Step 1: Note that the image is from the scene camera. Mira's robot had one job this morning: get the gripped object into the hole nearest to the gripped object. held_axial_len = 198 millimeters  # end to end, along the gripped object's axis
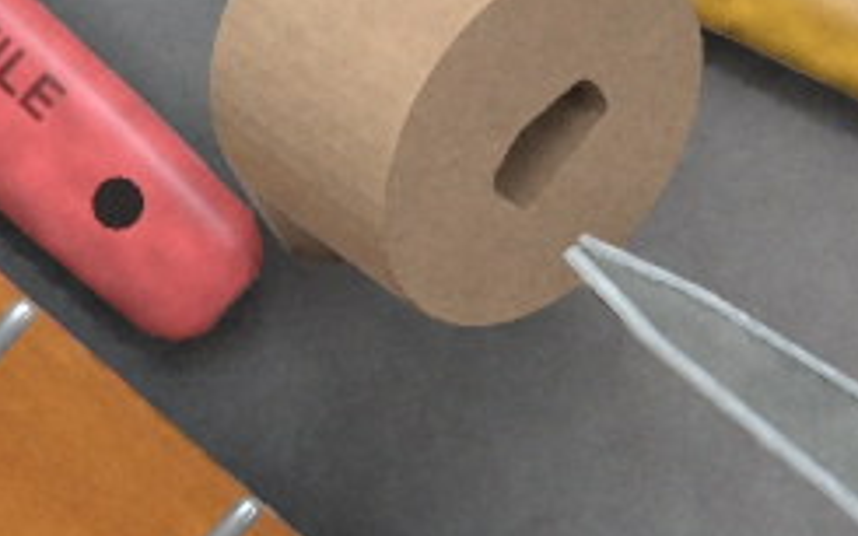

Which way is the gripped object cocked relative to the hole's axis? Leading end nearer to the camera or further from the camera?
nearer
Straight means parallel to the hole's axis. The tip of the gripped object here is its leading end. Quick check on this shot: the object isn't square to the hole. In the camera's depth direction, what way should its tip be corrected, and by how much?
Away from the camera, 4.9°
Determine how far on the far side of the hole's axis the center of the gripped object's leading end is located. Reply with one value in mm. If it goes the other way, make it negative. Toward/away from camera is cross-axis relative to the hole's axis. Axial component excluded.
-1
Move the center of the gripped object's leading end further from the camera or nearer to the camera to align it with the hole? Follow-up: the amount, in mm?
1 mm further
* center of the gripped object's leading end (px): x=574, y=247
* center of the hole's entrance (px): x=546, y=141
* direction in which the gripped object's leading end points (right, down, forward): [-0.61, -0.52, 0.59]
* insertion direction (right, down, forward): [-0.57, -0.48, 0.66]
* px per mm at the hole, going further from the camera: 7.7
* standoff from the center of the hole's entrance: 9 mm
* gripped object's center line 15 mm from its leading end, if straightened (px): x=705, y=336
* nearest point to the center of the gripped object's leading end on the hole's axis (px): x=619, y=189
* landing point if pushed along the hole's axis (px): x=502, y=198
